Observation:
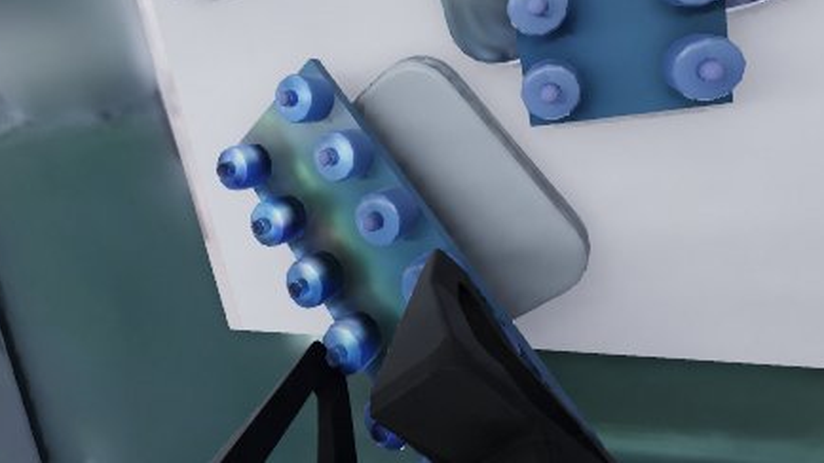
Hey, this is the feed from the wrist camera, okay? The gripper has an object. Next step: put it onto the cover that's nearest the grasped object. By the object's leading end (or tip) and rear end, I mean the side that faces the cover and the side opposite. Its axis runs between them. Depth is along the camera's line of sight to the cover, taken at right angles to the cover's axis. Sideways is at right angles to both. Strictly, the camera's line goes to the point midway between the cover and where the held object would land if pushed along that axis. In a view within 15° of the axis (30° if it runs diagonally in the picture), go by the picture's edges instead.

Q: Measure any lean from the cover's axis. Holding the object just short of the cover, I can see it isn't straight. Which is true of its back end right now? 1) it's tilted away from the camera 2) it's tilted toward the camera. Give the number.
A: 2
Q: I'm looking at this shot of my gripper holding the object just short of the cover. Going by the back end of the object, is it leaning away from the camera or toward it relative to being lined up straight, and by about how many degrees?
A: Toward the camera, 4°
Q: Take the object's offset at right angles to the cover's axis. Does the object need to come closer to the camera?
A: Yes.
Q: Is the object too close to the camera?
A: No.
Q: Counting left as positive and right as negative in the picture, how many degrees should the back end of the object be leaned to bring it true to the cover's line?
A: -13°
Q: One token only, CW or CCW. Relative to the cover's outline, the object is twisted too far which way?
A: CCW
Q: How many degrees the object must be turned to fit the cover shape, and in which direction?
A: 3° clockwise
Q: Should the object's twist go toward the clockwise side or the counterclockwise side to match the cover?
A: clockwise
